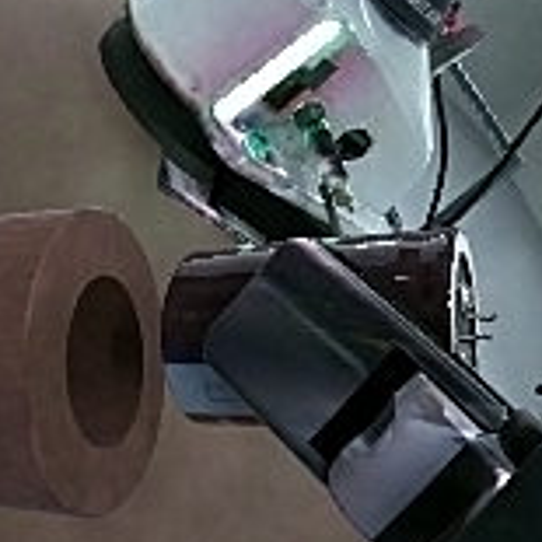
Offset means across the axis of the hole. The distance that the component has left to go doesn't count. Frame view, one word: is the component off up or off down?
up
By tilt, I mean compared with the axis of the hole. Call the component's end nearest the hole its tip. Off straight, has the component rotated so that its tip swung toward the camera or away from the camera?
Away from the camera
